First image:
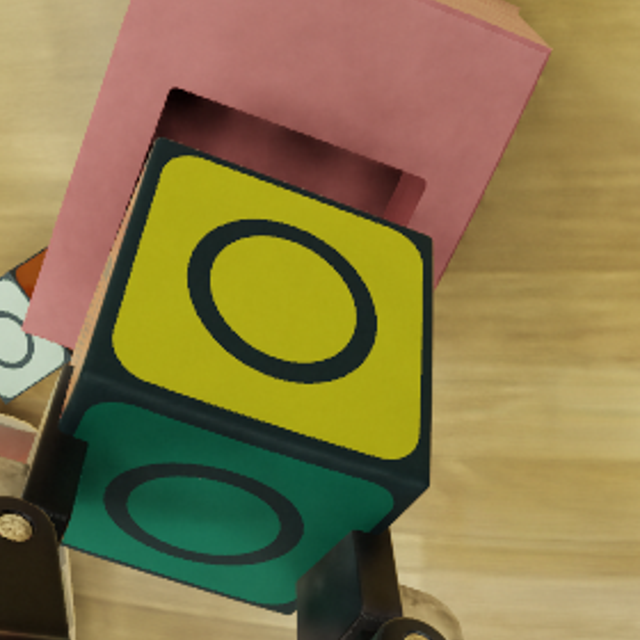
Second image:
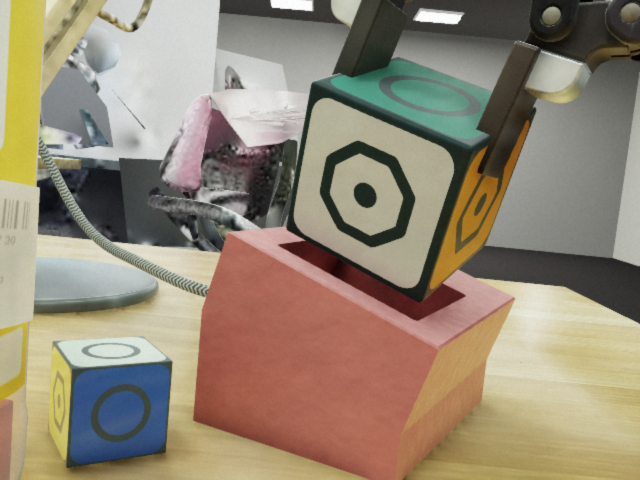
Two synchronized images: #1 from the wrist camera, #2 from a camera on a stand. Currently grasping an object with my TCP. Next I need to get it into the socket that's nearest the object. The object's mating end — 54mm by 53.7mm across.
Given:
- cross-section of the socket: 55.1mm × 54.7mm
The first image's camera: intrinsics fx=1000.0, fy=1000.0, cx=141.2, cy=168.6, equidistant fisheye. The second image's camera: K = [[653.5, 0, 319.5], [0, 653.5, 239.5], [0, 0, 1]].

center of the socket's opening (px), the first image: (253, 250)
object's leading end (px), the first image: (248, 279)
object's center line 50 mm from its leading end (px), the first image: (206, 496)
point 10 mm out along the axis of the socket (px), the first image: (252, 273)
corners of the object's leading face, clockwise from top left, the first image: (157, 131), (436, 235), (320, 396), (85, 314)
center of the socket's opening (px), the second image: (376, 271)
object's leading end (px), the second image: (388, 238)
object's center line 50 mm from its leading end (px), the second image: (426, 105)
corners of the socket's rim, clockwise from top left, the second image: (275, 244), (347, 234), (467, 295), (416, 321)
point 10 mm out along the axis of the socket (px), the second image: (387, 246)
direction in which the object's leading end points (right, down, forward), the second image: [-0.18, 0.83, 0.52]
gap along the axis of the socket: 12.9 mm
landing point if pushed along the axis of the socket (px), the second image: (375, 270)
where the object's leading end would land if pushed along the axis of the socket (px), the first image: (250, 249)

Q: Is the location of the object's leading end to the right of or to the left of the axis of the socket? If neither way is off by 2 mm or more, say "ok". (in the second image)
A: ok

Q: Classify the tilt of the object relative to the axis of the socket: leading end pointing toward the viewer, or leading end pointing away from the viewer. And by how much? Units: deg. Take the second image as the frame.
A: away, 17°

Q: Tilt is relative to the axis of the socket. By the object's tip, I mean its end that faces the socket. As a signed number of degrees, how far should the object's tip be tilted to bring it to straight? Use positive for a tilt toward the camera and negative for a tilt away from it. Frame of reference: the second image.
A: +17°

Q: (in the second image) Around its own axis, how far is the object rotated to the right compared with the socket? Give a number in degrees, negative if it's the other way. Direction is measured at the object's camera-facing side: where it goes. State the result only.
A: -1

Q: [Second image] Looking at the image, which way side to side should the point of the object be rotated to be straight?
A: Left

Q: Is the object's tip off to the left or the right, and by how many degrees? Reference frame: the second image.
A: The right, 6°

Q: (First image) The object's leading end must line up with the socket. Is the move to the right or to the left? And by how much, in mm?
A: right, 0.5 mm

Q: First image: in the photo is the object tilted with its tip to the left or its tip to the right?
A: right

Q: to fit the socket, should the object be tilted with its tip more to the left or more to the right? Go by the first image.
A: left

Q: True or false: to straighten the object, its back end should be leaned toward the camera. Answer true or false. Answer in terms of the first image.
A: true

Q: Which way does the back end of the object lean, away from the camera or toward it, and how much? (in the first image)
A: Away from the camera, 17 degrees.
